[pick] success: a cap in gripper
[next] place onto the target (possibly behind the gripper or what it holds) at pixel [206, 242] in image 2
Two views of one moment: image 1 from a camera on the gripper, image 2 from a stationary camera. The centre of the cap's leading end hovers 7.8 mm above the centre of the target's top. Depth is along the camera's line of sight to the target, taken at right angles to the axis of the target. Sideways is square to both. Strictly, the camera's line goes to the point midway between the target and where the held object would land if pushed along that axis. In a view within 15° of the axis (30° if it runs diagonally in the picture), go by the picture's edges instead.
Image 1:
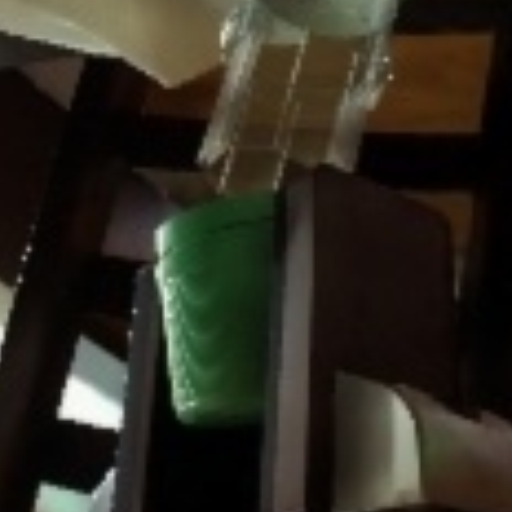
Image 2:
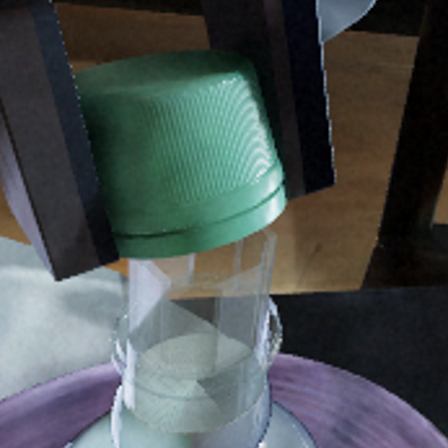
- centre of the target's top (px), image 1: [271, 183]
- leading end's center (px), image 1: [254, 222]
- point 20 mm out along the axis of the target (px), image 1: [231, 324]
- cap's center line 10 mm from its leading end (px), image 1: [266, 301]
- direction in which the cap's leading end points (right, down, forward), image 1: [-0.14, -0.88, 0.45]
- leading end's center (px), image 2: [196, 219]
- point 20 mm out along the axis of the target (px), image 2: [214, 139]
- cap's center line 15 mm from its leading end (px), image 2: [168, 123]
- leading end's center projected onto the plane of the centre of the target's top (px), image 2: [193, 258]
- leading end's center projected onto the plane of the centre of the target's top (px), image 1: [269, 169]
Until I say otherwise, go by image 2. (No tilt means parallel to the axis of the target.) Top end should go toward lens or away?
toward
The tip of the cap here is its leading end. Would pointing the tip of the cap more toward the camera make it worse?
Yes
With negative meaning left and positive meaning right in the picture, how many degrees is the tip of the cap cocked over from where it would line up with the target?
16°
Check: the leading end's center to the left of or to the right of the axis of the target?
left
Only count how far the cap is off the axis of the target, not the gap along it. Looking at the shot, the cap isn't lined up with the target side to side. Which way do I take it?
Right
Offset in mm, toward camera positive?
4 mm
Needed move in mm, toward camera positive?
-4 mm
